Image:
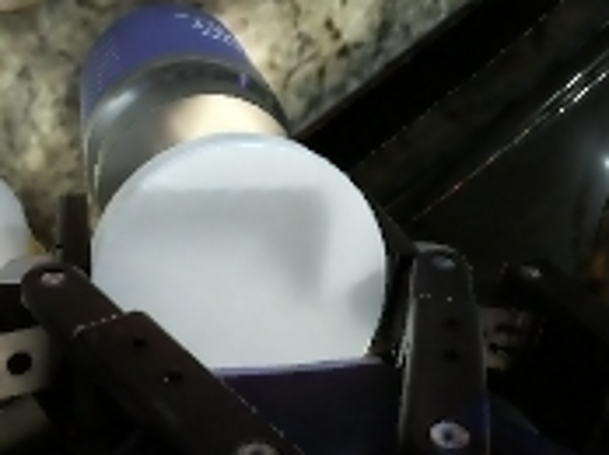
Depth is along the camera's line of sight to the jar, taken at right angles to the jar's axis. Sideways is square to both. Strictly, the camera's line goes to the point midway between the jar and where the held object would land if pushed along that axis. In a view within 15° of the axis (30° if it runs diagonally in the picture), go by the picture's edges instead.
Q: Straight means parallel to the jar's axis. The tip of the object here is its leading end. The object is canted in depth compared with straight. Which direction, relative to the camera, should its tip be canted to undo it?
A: Toward the camera
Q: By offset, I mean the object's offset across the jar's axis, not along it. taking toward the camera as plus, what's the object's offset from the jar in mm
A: +4.0 mm
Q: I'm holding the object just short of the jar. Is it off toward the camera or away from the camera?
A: It's off toward the camera.
